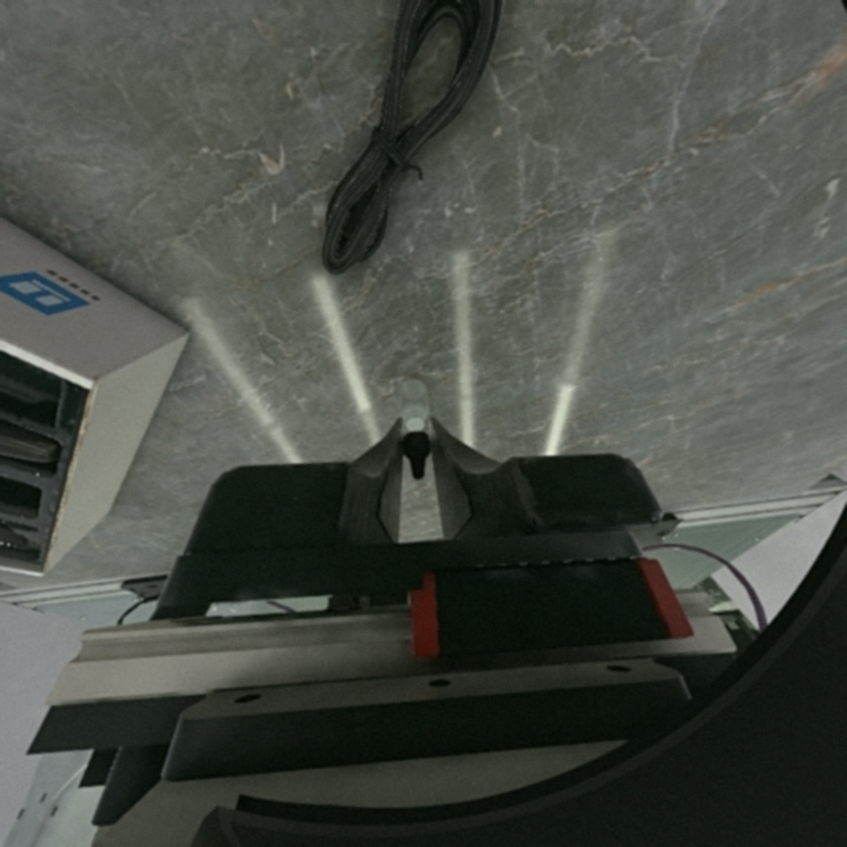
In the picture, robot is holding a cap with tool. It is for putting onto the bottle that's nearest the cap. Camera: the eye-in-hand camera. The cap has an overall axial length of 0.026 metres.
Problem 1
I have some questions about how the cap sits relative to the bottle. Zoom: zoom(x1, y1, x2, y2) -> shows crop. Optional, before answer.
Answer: zoom(350, 370, 490, 510)
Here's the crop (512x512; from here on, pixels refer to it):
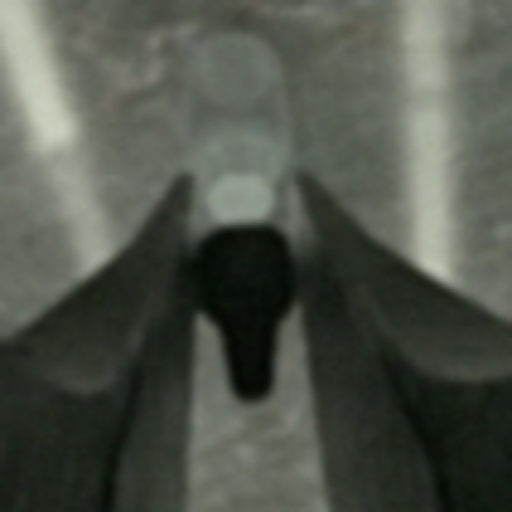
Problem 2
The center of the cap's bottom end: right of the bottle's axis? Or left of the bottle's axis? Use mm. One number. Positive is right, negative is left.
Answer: 0.2
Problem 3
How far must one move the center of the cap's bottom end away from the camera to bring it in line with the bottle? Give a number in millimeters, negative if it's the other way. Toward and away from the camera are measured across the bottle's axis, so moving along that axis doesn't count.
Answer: 4.1
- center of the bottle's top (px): [240, 200]
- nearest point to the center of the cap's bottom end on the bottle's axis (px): [243, 264]
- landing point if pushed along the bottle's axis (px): [240, 181]
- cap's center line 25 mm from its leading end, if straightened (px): [249, 367]
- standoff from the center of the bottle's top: 16.4 mm
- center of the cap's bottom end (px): [243, 245]
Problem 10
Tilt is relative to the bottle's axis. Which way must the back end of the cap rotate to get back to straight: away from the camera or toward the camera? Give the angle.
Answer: Toward the camera, 19°
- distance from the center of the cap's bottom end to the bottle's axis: 4.1 mm
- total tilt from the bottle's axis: 19°
